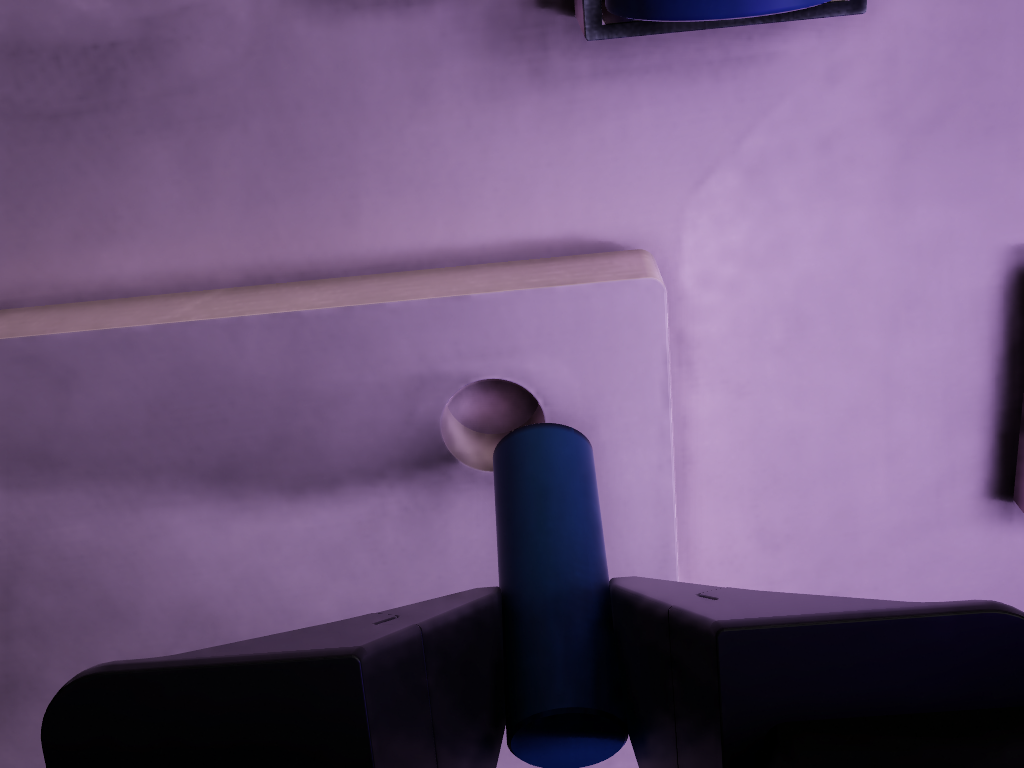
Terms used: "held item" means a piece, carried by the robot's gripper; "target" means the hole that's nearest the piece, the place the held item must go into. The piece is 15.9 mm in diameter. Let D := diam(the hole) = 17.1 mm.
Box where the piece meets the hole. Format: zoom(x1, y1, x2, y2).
zoom(240, 258, 750, 768)
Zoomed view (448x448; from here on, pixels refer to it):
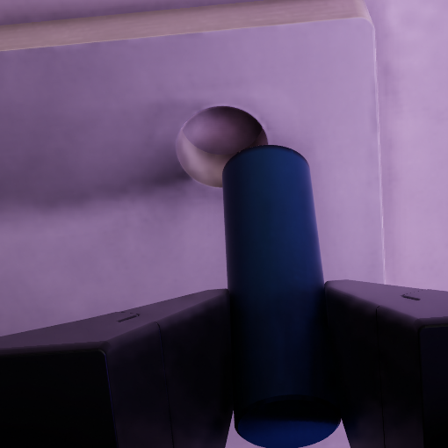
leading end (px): (266, 172)
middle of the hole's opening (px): (222, 147)
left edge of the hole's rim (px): (176, 150)
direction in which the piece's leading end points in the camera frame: [-0.05, -0.71, 0.70]
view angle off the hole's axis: 27 deg
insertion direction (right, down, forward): [-0.02, -0.43, 0.90]
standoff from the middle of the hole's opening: 11.7 mm
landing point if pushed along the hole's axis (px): (263, 143)
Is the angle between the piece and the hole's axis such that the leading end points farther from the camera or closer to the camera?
closer
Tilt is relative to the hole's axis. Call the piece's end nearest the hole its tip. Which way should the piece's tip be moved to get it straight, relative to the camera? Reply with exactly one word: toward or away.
away
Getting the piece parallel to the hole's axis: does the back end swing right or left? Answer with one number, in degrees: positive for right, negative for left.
-1
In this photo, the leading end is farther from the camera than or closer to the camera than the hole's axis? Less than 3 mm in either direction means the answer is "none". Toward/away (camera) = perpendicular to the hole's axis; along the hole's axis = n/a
none
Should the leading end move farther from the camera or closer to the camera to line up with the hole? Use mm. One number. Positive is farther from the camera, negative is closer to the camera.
0.6
